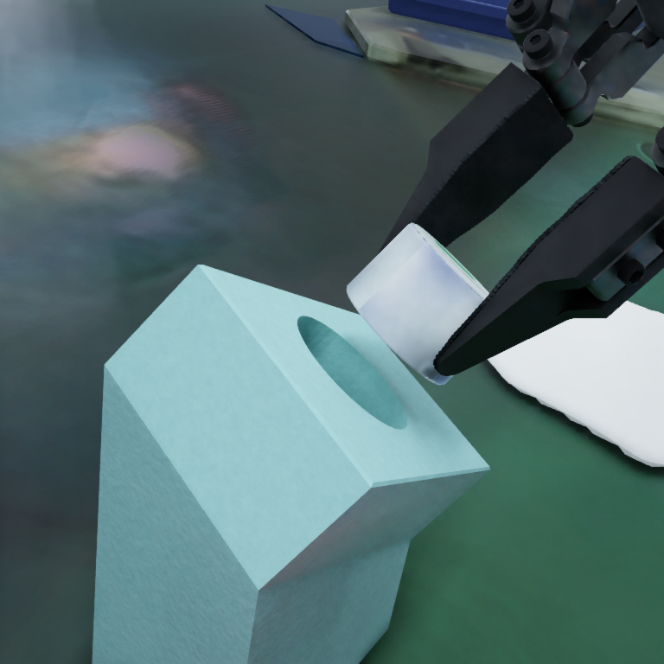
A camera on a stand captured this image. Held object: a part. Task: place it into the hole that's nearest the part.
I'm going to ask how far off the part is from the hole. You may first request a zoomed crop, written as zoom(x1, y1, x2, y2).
zoom(250, 250, 490, 490)
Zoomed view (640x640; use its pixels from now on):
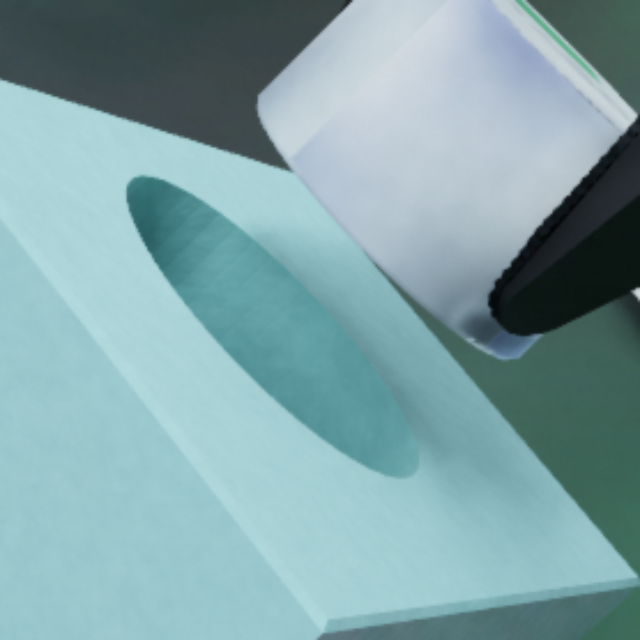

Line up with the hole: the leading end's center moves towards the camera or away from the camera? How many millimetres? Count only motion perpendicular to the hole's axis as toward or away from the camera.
towards, 8.8 mm

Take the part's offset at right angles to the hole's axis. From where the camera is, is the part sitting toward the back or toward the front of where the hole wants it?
back

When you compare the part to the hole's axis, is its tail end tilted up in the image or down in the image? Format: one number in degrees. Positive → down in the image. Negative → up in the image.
0

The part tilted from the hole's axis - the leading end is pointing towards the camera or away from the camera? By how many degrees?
towards, 1°
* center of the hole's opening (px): [275, 323]
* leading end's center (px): [386, 227]
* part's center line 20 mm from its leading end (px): [550, 67]
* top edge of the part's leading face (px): [257, 96]
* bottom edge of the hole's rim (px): [417, 471]
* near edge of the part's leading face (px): [362, 251]
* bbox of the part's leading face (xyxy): [254, 96, 516, 362]
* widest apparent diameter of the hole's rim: 408 px
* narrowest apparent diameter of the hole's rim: 102 px
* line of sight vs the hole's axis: 76°
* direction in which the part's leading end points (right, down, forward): [-0.69, 0.69, 0.22]
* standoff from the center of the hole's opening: 11.0 mm
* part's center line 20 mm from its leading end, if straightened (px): [551, 68]
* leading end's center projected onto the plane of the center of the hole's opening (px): [298, 312]
